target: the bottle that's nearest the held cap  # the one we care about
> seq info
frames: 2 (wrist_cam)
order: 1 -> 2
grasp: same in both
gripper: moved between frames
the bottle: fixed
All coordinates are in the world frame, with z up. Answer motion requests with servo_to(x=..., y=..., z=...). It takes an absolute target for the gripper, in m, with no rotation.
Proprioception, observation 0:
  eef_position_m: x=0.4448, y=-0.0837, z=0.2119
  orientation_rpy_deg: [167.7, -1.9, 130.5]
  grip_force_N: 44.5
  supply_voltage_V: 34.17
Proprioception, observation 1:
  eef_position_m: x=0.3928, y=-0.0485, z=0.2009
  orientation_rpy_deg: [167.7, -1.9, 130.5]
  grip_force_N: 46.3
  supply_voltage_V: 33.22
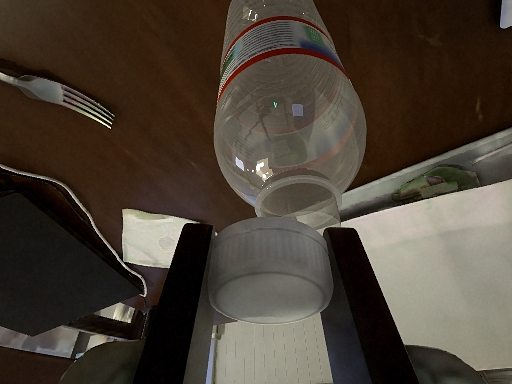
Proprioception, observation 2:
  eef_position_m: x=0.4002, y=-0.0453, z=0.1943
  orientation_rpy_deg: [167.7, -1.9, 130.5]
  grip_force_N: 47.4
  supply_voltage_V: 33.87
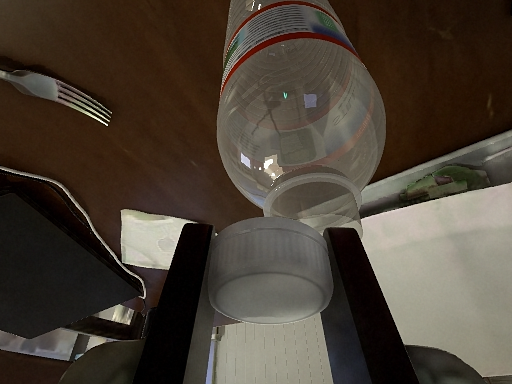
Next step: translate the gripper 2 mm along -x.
servo_to(x=0.3982, y=-0.0453, z=0.1943)
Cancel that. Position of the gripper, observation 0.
x=0.4448, y=-0.0837, z=0.2119
